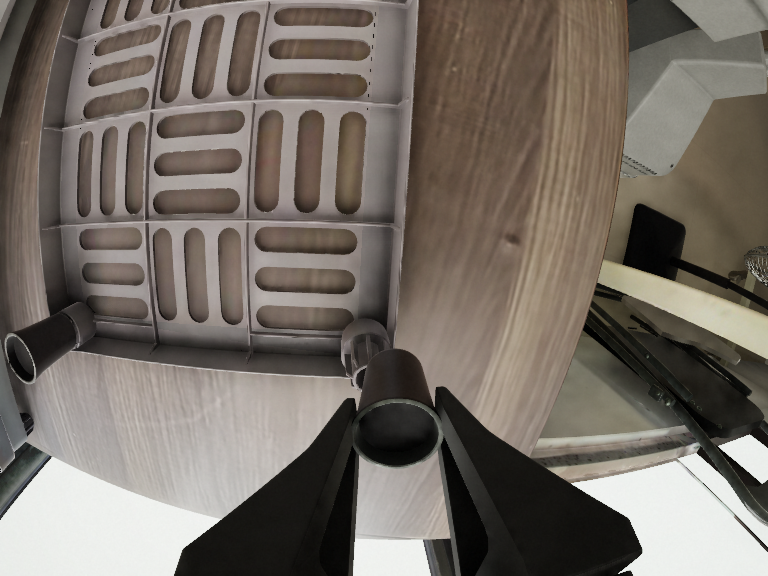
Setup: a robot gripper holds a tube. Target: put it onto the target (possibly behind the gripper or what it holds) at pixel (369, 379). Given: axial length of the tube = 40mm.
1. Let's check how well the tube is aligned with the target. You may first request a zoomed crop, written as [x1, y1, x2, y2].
[320, 340, 470, 490]
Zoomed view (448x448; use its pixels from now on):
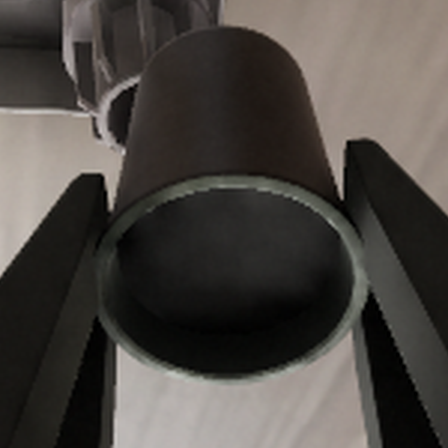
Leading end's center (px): [221, 97]
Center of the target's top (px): [148, 118]
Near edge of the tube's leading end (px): [207, 21]
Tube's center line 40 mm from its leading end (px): [230, 290]
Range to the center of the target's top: 14.2 cm
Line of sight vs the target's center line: 30.3°
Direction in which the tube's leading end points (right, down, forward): [0.00, -0.26, 0.97]
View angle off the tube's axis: 29.0°
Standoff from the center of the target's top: 4 mm
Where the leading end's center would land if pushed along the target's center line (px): [218, 83]

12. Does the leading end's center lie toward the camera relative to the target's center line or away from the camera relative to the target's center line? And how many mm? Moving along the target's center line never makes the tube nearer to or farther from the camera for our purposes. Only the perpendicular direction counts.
Toward, 3 mm

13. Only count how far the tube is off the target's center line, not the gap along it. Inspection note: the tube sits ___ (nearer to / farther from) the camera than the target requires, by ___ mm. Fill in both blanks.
Nearer to, 3 mm

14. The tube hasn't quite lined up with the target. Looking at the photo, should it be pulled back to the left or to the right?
It should be pulled back to the left.

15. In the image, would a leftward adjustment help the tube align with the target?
Yes
